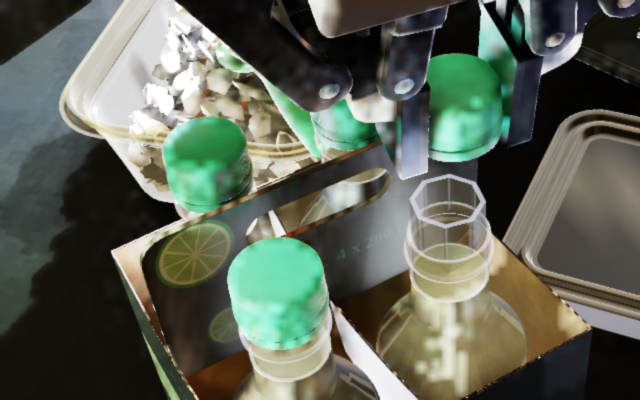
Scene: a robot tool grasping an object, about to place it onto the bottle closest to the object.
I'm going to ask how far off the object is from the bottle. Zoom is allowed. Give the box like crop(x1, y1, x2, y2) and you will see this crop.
crop(350, 20, 600, 270)
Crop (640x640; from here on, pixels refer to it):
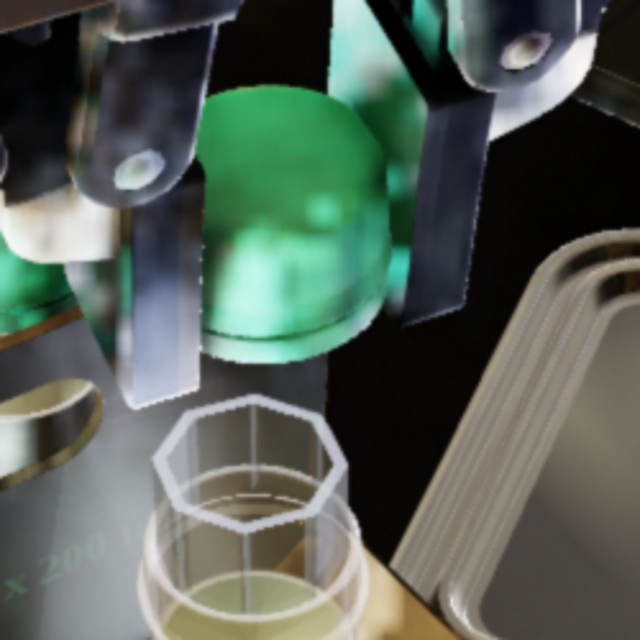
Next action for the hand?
Shift the object 2.5 mm left and 12.9 mm to the near side. Then slide it straight on.
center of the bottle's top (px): (249, 461)
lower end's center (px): (269, 284)
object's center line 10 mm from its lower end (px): (265, 212)
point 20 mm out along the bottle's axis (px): (246, 325)
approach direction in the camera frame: [0.10, 0.70, 0.71]
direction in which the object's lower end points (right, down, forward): [0.13, 0.71, 0.69]
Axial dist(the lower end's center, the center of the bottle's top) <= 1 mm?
no
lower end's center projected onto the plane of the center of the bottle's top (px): (270, 378)
